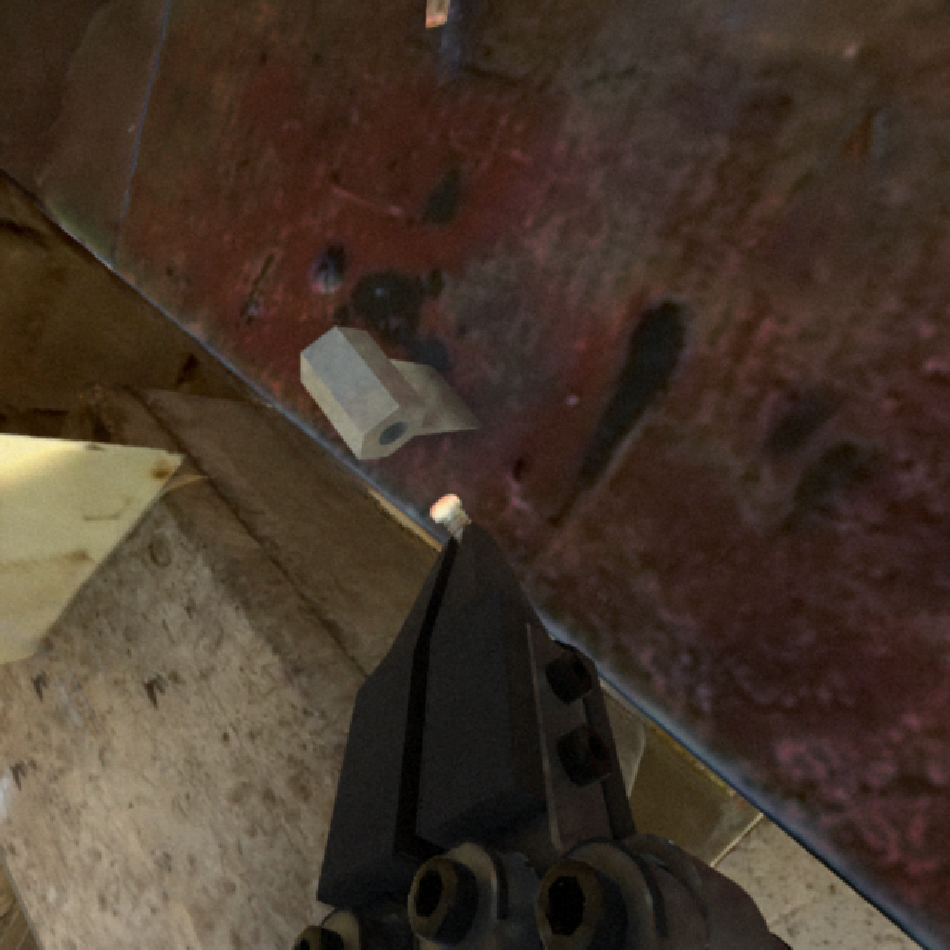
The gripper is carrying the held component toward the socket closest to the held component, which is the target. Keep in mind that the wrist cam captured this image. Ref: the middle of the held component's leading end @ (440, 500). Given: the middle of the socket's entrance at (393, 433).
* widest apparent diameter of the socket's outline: 35 px
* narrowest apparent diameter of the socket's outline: 15 px
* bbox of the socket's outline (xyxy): [378, 421, 407, 445]
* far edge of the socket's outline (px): (397, 439)
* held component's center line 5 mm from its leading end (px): (455, 520)
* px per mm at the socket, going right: 5.0
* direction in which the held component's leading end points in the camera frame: [-0.62, -0.77, 0.17]
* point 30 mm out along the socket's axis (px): (483, 549)
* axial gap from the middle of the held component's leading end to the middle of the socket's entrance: 16.5 mm
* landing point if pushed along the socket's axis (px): (393, 440)
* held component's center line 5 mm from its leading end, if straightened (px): (454, 520)
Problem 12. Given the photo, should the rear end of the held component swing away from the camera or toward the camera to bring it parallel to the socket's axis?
toward
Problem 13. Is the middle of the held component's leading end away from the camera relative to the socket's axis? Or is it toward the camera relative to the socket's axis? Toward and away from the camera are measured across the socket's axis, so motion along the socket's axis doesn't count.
away
